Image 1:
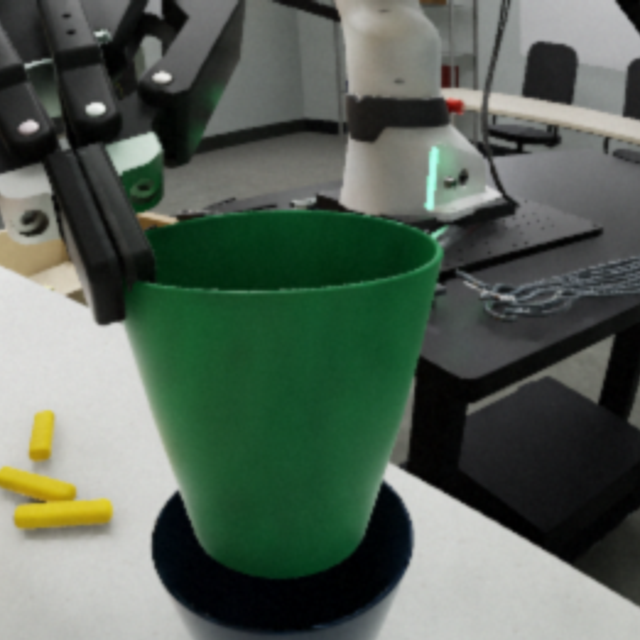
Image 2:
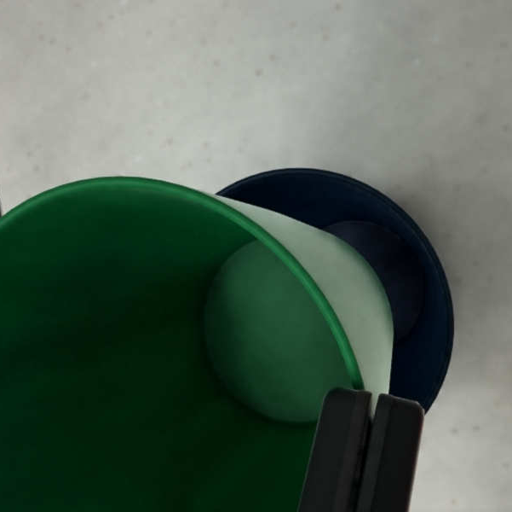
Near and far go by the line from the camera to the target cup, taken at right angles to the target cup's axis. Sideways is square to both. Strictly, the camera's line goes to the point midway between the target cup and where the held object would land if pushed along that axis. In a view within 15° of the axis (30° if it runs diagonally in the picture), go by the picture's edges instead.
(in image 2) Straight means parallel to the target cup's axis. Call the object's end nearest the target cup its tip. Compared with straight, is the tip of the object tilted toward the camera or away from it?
The tip is tilted 5° toward the camera.

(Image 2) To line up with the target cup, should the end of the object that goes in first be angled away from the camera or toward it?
away

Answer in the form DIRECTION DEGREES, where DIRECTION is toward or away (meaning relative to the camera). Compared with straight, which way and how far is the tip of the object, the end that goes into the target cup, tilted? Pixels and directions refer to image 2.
toward 5

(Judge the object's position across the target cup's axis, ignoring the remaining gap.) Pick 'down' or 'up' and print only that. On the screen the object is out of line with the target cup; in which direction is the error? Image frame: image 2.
down

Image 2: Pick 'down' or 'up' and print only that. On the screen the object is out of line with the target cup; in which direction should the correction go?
up

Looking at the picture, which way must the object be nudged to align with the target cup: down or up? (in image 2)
Up
